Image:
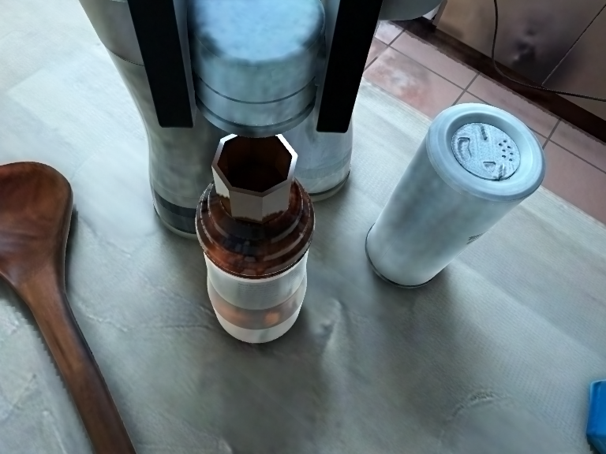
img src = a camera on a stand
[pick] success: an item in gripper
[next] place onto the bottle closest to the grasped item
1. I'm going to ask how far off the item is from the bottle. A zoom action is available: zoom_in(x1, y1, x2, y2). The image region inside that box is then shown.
zoom_in(90, 0, 420, 330)
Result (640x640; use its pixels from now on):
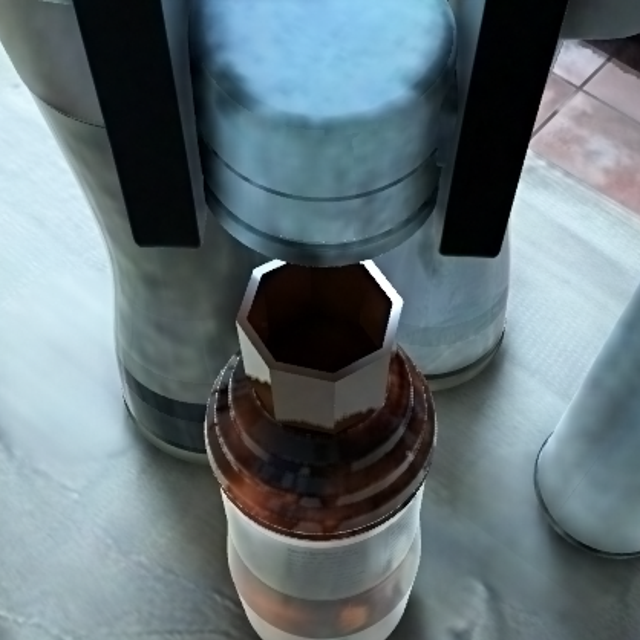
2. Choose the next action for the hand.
Tilt the item's rear end 2.3 deg away from the camera, pivoting on its bottom. Shift the item 4.0 mm towards the camera. Then guide it straight on.
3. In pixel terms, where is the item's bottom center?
(322, 168)
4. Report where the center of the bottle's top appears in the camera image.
(320, 310)
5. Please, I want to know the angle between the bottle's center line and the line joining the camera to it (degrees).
35.0 deg
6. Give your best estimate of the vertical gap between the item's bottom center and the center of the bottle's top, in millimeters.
24.0 mm
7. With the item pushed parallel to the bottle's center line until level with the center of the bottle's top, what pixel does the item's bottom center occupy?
(323, 287)
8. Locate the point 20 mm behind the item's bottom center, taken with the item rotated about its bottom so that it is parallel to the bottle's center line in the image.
(320, 18)
